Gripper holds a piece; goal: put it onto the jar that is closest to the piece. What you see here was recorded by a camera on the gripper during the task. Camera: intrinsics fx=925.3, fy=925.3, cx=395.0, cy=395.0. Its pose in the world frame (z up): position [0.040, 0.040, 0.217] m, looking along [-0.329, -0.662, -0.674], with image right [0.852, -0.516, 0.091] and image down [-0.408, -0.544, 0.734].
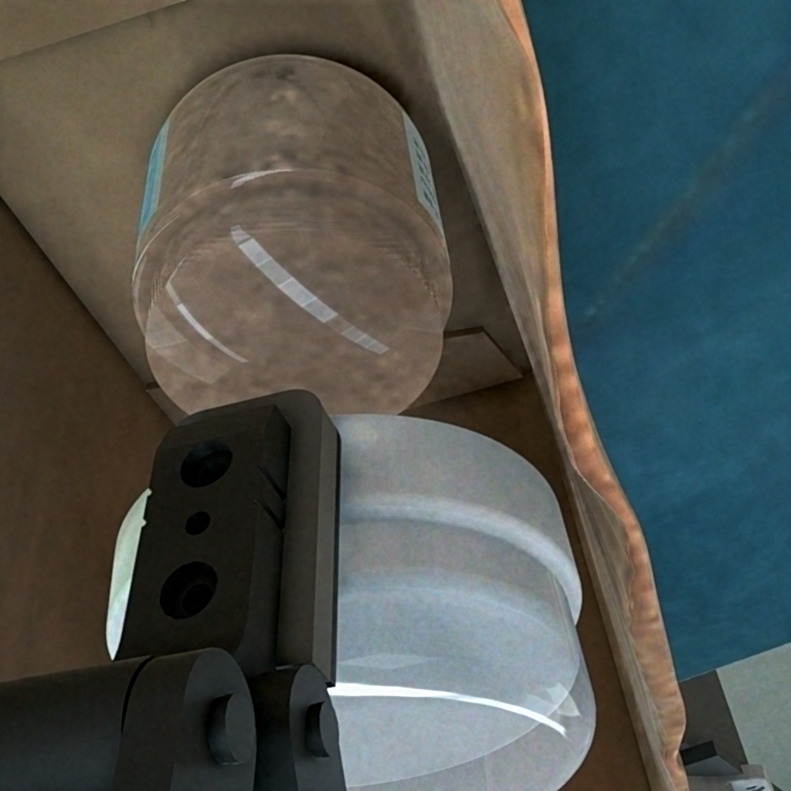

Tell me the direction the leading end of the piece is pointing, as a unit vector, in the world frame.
[-0.02, 0.01, -1.00]

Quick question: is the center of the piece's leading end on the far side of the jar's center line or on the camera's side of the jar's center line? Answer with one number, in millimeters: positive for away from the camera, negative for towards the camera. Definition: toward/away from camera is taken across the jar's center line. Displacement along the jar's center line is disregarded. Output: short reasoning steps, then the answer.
Leading end at (343, 559), jar at (296, 351)
Gap along the axis ≈ 55.9 mm
Pushed straight on, it lands at (329, 323)
Its miss has a component of 27.0 px towards the camera
Scale that way ≈ 3.54 px/mm
Offset = 27.0 / 3.54 = 7.6 mm
Final answer: -7.6

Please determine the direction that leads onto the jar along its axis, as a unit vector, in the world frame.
[0.00, 0.00, -1.00]

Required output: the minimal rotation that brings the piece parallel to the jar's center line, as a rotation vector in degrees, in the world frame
[0, -1, 0]

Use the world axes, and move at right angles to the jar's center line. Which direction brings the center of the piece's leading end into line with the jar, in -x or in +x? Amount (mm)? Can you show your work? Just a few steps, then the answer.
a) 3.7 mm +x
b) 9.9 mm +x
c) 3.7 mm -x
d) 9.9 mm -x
Move right ≈ -6.8 mm, along [0.84, -0.55, 0.00]
Move away from the camera ≈ 7.6 mm, along [-0.55, -0.84, 0.00]
x: -6.8 × 0.84 + 7.6 × -0.55 = -9.9 mm
Final answer: d

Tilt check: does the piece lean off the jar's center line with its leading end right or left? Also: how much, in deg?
left, 1 degree

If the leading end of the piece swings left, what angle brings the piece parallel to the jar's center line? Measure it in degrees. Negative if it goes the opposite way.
-1

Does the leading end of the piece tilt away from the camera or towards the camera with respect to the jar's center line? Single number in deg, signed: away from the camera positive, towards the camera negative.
0

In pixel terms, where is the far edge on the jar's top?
(302, 446)

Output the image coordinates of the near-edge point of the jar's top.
(289, 231)

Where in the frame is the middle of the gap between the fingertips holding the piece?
(352, 555)

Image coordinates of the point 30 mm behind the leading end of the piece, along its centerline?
(359, 742)

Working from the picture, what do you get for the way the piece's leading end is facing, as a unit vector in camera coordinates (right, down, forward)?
[-0.11, -0.73, 0.67]

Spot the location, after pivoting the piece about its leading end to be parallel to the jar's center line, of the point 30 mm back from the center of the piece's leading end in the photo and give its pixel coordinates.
(355, 743)

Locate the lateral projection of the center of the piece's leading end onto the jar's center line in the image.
(303, 587)
